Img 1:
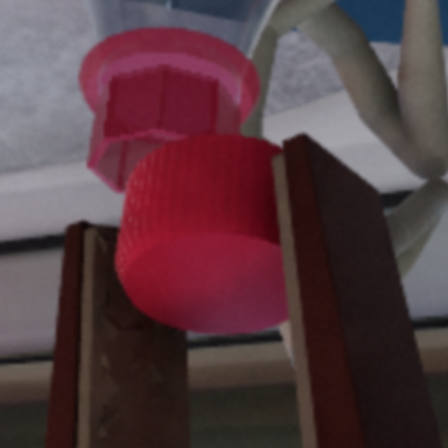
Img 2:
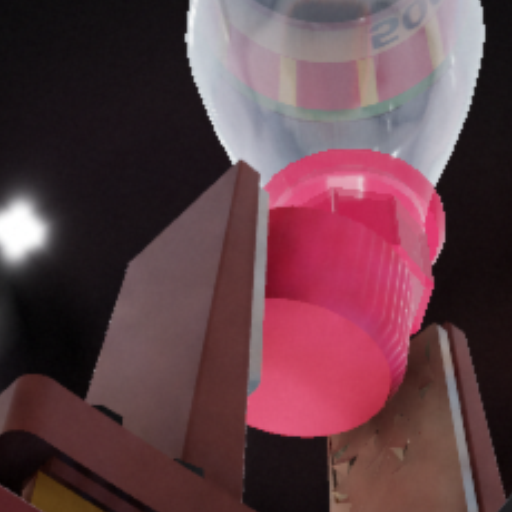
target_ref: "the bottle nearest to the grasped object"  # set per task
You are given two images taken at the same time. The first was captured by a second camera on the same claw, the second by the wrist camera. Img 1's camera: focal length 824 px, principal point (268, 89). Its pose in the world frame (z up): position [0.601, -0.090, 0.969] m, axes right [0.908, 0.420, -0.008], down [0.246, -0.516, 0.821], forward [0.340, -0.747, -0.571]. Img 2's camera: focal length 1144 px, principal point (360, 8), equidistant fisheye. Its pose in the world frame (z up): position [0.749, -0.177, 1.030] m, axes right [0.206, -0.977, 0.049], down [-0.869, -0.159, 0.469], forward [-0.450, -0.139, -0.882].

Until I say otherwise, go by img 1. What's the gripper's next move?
Swing the grasped object's tail end 10 deg away from the viewer, pivoting on its leading end. Shift the grasped object 10.1 mm to the left and 5.6 mm away from the viewer. Then slide it straight on.
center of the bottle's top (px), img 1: (162, 168)
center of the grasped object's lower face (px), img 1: (224, 197)
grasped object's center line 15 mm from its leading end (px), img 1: (219, 281)
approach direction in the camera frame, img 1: [0.01, -0.82, 0.57]
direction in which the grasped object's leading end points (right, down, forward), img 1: [0.00, -0.71, 0.70]
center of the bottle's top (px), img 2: (352, 299)
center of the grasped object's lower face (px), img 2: (306, 288)
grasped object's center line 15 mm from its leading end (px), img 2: (288, 366)
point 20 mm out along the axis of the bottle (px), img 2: (358, 396)
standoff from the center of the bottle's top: 7.6 mm
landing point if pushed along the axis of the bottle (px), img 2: (305, 253)
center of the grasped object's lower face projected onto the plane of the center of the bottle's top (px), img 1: (225, 155)

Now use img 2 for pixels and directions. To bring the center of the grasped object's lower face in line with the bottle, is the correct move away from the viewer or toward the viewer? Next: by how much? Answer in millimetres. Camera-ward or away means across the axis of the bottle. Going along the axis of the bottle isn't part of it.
away, 9.5 mm

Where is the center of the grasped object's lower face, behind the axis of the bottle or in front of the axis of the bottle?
in front
